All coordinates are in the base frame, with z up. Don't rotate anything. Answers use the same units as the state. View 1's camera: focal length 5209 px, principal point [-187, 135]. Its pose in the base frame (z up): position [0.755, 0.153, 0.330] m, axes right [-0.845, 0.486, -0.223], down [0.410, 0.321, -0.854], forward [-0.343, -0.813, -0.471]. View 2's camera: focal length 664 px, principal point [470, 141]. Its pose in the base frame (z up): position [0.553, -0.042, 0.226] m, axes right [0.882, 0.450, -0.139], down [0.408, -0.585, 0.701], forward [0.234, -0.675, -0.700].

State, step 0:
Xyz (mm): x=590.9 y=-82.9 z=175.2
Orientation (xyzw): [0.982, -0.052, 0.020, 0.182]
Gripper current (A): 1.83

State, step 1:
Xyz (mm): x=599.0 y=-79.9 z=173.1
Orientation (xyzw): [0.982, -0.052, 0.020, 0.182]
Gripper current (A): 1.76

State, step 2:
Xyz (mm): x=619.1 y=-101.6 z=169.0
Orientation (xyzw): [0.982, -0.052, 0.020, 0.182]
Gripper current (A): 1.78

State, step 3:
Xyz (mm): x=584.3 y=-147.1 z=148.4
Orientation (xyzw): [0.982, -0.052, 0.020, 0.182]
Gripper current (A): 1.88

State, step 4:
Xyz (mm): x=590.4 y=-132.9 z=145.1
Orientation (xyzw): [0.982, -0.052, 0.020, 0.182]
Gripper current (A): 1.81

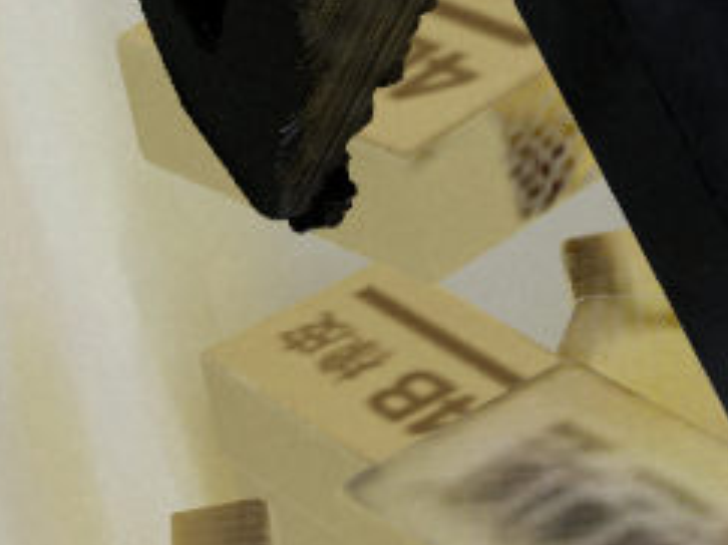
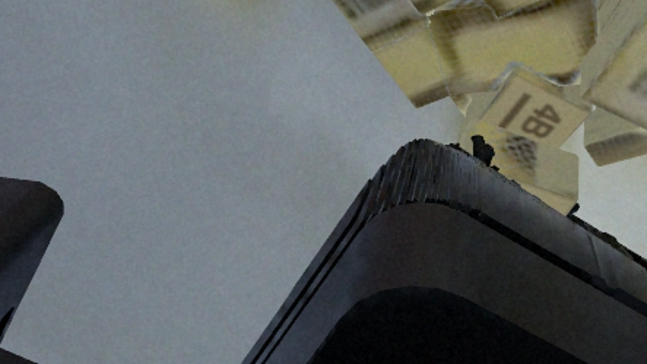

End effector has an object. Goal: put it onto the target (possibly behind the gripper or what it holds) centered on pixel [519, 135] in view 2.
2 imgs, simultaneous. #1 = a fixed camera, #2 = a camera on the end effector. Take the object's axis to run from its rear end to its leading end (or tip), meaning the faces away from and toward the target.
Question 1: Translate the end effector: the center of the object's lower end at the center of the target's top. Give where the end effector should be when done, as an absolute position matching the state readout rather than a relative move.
x=593.8 y=-131.6 z=129.6
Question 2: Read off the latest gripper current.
1.81 A
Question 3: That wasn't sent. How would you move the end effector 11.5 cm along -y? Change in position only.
x=0.0 y=-115.0 z=0.0
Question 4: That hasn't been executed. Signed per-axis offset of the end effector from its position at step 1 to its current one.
x=-8.6 y=-53.0 z=-28.0
